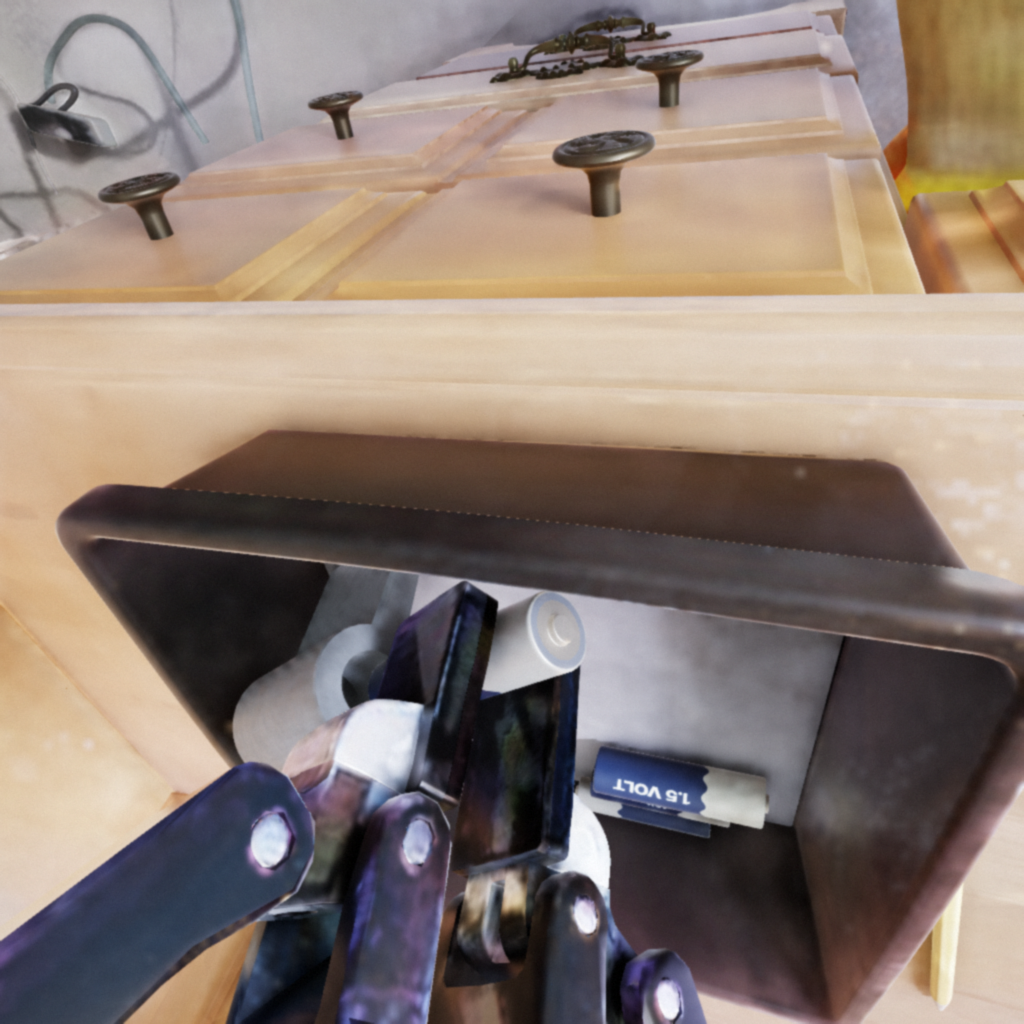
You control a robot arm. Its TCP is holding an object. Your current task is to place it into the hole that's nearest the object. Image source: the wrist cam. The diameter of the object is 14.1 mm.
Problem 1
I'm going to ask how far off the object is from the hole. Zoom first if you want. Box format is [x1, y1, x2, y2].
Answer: [300, 560, 560, 820]
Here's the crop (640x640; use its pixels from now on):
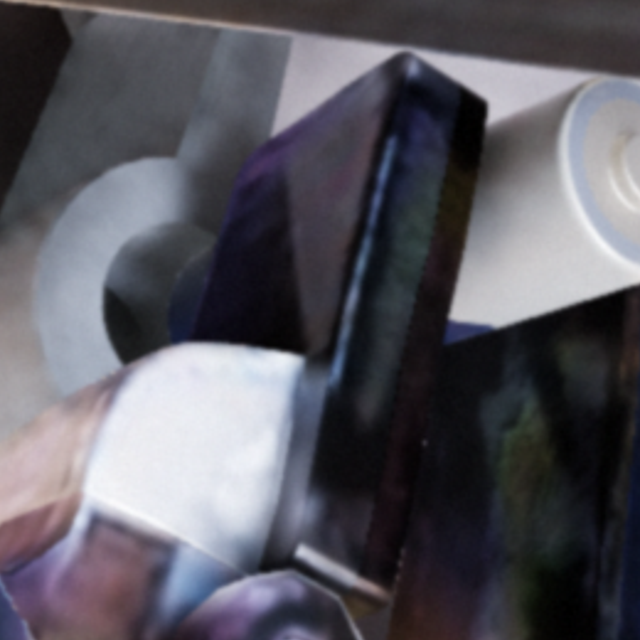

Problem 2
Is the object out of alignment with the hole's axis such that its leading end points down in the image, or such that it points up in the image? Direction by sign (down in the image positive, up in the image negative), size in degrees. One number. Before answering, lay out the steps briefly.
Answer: Leading end at (235, 324)
30 mm back along its center line: (456, 240)
If it were straight, that would be at (452, 231)
The difference has a component of 9.6 px down in the image
At about 13.45 px/mm, that's 9.6 / 13.45 = 0.7 mm
Its tail end leans asin(0.7 / 30) = 1° that way, so its leading end points up in the image
So: -1

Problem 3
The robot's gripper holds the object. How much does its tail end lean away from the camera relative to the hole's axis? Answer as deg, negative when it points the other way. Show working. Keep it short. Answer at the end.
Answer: If it were straight, the object would be seen about 35° from end-on
It's seen about 35° from end-on
Its tail end leans 35 - 35 = 0°
So: 0

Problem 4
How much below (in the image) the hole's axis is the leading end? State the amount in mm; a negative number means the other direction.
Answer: 3.1

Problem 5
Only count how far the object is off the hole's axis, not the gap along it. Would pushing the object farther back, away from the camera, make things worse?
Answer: Yes

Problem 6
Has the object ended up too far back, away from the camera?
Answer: Yes
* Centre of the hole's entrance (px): (181, 308)
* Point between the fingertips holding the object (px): (466, 199)
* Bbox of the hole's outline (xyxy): [102, 222, 255, 397]
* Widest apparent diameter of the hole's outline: 178 px
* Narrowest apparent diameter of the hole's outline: 151 px
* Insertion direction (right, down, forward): [-0.66, 0.40, 0.64]
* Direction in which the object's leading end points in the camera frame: [-0.67, 0.38, 0.64]
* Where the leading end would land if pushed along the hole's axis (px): (229, 326)
